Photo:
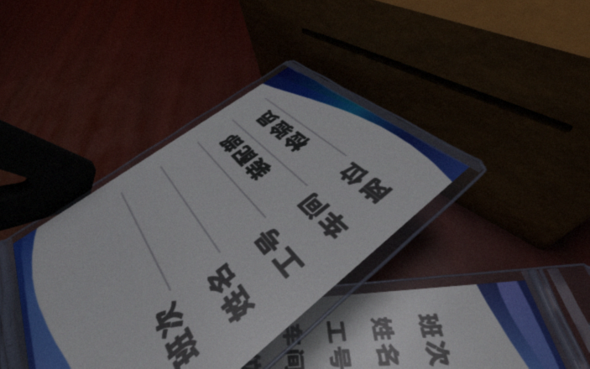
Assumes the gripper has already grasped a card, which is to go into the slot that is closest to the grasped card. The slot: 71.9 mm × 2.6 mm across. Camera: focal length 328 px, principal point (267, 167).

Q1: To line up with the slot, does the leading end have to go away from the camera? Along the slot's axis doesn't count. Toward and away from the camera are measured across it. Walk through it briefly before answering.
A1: Leading end at (367, 99), slot at (406, 68)
Gap along the axis ≈ 7.3 mm
Pushed straight in, it lands at (382, 84)
Its miss has a component of 27.3 px away from the camera
Scale that way ≈ 2.65 px/mm
Offset = 27.3 / 2.65 = 10.3 mm
Answer: no

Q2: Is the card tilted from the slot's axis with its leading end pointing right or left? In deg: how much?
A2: right, 9 deg

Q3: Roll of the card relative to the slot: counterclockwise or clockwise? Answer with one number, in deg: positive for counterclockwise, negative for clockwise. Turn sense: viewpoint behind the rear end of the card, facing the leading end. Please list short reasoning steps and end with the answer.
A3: Across its leading end, its midline runs from (292, 59) to (487, 164)
Matched to the slot, that would run from (291, 52) to (483, 172)
So it's rolled about 5° counterclockwise
Answer: 5
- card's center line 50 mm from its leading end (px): (221, 205)
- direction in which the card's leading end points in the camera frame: [0.79, -0.57, 0.24]
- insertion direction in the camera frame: [0.69, -0.67, 0.27]
